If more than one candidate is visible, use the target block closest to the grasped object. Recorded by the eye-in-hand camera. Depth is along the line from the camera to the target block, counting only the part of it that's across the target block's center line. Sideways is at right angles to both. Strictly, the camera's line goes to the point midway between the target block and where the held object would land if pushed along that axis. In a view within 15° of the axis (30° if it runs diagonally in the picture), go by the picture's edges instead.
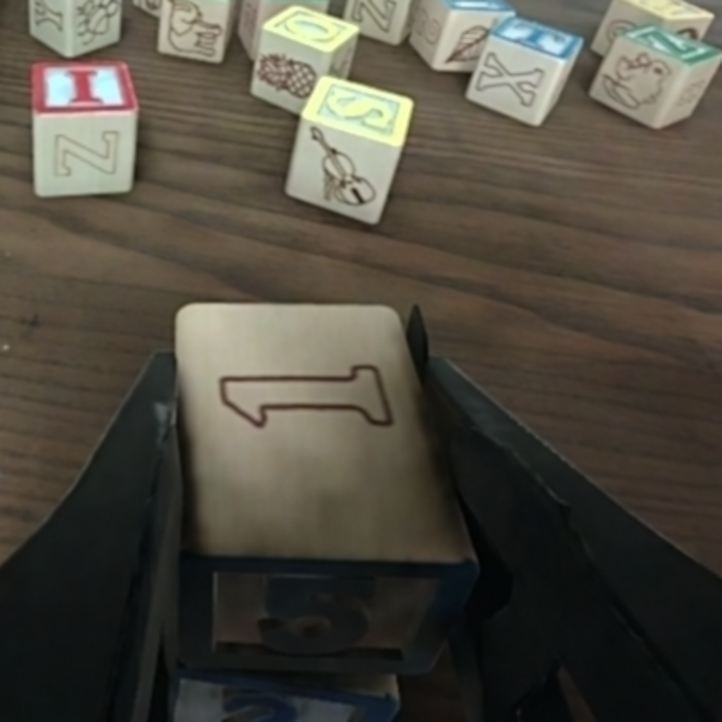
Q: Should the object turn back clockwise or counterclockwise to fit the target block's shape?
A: clockwise

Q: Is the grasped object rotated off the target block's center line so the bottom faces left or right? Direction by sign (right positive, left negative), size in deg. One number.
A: +5

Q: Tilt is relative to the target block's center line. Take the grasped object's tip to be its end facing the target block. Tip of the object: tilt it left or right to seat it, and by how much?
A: Left by 5°

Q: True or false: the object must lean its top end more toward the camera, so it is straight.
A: False

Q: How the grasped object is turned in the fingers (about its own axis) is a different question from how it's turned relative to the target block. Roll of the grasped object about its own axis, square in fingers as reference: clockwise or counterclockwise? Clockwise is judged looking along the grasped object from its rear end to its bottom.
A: Counterclockwise

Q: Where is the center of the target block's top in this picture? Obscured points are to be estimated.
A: (277, 545)

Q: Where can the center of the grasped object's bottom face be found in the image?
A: (286, 532)

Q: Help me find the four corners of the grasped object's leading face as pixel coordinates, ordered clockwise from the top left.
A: (182, 423), (368, 427), (427, 678), (179, 668)

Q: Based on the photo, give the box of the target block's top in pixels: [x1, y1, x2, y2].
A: [170, 428, 401, 703]

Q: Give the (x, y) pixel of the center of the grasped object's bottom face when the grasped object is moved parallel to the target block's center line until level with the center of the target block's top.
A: (282, 545)

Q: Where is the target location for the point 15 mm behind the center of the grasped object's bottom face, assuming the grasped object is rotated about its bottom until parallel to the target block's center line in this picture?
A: (307, 472)
